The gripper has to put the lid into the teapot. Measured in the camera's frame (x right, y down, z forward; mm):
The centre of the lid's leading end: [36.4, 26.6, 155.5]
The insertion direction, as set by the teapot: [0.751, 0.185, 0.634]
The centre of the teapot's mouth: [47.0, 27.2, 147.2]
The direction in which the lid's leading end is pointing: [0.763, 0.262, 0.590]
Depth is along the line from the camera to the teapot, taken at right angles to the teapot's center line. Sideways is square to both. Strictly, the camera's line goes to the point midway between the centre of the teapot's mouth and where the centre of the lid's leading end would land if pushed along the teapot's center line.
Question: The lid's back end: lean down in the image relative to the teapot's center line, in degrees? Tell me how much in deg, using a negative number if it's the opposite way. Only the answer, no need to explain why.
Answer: -5

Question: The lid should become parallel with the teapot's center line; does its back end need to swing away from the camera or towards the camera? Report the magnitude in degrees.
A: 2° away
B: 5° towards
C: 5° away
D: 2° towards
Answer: D

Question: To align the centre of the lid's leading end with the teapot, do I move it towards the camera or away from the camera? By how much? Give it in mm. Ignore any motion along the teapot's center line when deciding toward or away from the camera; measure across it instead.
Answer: towards, 13.2 mm

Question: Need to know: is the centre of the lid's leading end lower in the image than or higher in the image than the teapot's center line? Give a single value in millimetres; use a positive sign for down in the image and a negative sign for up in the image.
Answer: -0.5
